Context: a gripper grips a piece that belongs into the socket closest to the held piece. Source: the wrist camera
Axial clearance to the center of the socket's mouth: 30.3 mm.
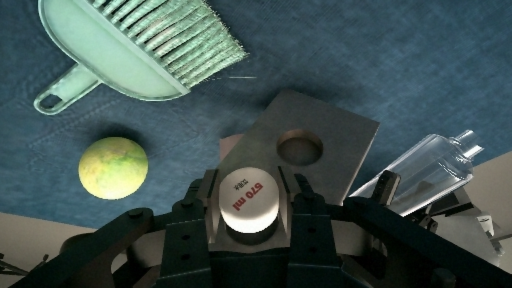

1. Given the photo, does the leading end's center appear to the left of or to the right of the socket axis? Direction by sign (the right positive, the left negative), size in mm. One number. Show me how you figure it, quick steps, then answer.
Leading end at (249, 206), socket at (251, 218)
Gap along the axis ≈ 30.3 mm
Pushed straight in, it lands at (253, 226)
Its miss has a component of 0.5 px to the right
Scale that way ≈ 1.52 px/mm
Offset = 0.5 / 1.52 = 0.3 mm
Answer: 0.3
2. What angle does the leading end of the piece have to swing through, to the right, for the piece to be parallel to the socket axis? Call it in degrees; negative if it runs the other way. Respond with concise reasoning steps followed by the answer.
Leading end at (249, 206)
10 mm back along its center line: (248, 198)
If it were straight, that would be at (248, 198)
The difference has a component of 0.0 px to the right
At about 1.85 px/mm, that's 0.0 / 1.85 = 0.0 mm
Its tail end leans asin(0.0 / 10) = 0° that way
Answer: 0
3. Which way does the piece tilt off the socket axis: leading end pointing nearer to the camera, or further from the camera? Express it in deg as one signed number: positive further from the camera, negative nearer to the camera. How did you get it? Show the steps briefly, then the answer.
If it were straight, the piece would be seen about 26° from end-on
It's seen about 26° from end-on
Its tail end leans 26 - 26 = 0°
Answer: 0
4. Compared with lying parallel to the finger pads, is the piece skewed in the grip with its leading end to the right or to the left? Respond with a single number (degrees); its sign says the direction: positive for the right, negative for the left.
2
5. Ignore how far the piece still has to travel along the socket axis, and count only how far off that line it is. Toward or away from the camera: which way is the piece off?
Toward the camera
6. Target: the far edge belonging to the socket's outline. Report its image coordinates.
(247, 193)
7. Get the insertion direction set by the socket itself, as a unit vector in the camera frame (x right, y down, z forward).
[0.05, 0.61, 0.79]
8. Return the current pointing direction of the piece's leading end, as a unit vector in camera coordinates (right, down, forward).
[0.05, 0.61, 0.79]
